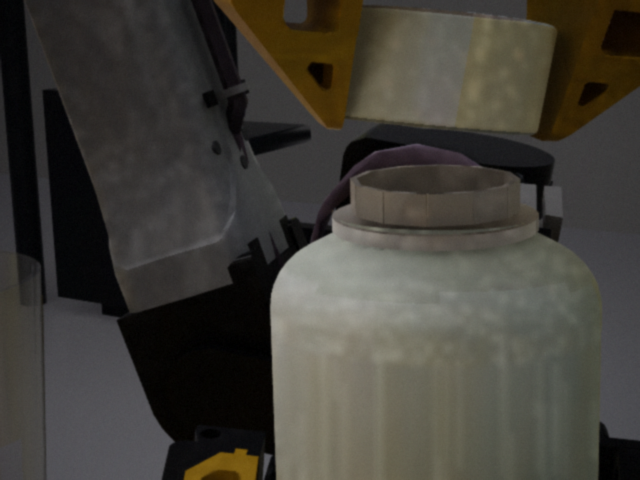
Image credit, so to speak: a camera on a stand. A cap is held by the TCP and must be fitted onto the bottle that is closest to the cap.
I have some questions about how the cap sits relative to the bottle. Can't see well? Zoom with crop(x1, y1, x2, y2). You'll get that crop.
crop(320, 0, 640, 320)
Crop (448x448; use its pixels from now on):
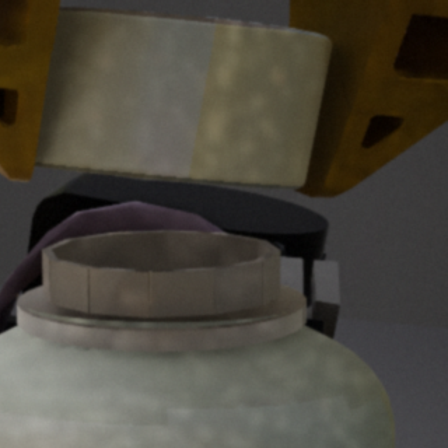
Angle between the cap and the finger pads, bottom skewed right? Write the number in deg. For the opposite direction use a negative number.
-1
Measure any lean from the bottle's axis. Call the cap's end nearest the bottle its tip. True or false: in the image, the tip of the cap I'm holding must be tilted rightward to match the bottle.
True
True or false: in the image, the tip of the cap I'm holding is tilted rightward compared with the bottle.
False
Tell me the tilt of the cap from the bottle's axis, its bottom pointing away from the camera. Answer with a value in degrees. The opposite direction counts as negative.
-7
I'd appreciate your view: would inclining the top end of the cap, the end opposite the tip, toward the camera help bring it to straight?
Yes
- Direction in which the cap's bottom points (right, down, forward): [-0.11, 0.99, 0.12]
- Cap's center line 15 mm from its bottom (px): (169, 78)
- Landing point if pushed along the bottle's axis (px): (158, 249)
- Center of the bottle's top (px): (158, 249)
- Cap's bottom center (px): (157, 178)
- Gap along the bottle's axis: 11.0 mm
